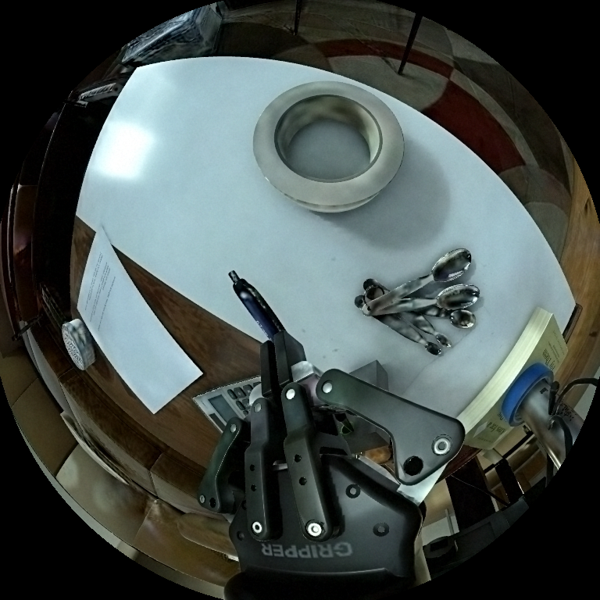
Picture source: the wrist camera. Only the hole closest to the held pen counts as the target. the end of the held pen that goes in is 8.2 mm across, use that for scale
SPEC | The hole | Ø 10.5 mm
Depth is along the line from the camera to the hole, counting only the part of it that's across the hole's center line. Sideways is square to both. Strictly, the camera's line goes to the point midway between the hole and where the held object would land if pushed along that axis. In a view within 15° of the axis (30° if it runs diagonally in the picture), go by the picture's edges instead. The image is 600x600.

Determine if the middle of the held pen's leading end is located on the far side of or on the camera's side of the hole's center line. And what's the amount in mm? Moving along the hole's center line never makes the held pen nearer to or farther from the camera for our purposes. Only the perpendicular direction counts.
8 mm to the camera's side

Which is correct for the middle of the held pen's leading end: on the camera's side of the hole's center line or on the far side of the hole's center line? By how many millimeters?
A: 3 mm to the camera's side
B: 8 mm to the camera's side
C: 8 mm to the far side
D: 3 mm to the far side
B

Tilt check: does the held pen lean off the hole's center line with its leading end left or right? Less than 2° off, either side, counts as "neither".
left

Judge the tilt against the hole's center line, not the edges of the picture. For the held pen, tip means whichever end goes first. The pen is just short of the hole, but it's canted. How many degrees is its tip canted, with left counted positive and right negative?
+6°

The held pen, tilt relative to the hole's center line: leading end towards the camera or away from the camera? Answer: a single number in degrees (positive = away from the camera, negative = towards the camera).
-3

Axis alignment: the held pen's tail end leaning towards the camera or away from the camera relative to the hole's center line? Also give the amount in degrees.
3° away

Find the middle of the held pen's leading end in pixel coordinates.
(353, 431)

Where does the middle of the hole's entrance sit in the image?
(347, 428)

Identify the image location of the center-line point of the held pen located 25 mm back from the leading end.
(336, 411)

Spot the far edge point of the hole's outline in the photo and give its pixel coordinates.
(344, 425)

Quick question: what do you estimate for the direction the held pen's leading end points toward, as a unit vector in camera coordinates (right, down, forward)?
[0.58, 0.81, 0.05]

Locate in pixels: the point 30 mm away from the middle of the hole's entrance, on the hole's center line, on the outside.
(324, 408)

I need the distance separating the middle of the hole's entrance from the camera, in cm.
17.9 cm

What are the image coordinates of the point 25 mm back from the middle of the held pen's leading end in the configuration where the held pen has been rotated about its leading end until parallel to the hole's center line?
(334, 414)

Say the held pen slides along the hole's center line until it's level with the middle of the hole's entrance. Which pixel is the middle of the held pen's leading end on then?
(353, 431)

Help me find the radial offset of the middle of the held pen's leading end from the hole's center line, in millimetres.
8
